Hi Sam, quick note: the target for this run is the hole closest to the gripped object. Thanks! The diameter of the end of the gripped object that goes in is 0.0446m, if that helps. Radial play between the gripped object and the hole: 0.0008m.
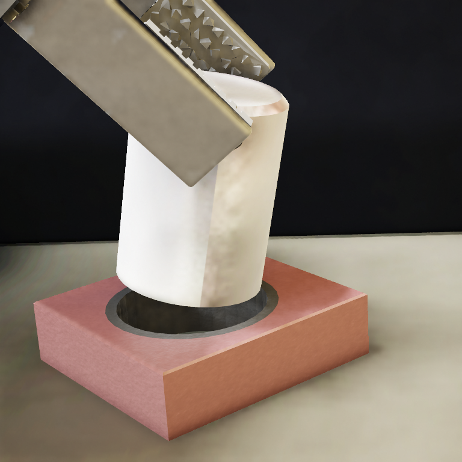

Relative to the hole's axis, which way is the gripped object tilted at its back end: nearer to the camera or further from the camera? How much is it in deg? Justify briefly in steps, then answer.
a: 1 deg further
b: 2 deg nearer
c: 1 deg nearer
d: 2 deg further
Leading end at (188, 279)
30 mm back along its center line: (200, 186)
If it were straight, that would be at (180, 185)
The difference has a component of 1.1 px nearer to the camera
At about 0.97 px/mm, that's 1.1 / 0.97 = 1.1 mm
Its back end leans asin(1.1 / 30) = 2° that way, so its leading end points further from the camera
Final answer: b

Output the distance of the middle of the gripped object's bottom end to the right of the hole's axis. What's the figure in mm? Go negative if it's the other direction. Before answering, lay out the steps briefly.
Leading end at (188, 279), hole at (192, 302)
Gap along the axis ≈ 7.3 mm
Pushed straight in, it lands at (190, 301)
Its miss has a component of 1.4 px to the left
Scale that way ≈ 3.26 px/mm
Offset = 1.4 / 3.26 = 0.4 mm
Final answer: -0.4

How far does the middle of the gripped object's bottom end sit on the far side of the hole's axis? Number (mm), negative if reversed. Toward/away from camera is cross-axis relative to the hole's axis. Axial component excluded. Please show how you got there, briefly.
Leading end at (188, 279), hole at (192, 302)
Gap along the axis ≈ 7.3 mm
Pushed straight in, it lands at (190, 301)
Its miss has a component of 1.3 px further from the camera
Scale that way ≈ 1.26 px/mm
Offset = 1.3 / 1.26 = 1.0 mm
Final answer: 1.0

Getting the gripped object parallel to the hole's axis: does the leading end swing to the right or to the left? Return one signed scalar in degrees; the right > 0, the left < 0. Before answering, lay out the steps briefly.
Leading end at (188, 279)
30 mm back along its center line: (200, 186)
If it were straight, that would be at (180, 185)
The difference has a component of 18.9 px to the right
At about 3.38 px/mm, that's 18.9 / 3.38 = 5.6 mm
Its back end leans asin(5.6 / 30) = 11° that way, so its leading end points to the left
Final answer: 11
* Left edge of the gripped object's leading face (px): (115, 272)
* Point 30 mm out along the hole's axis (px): (184, 209)
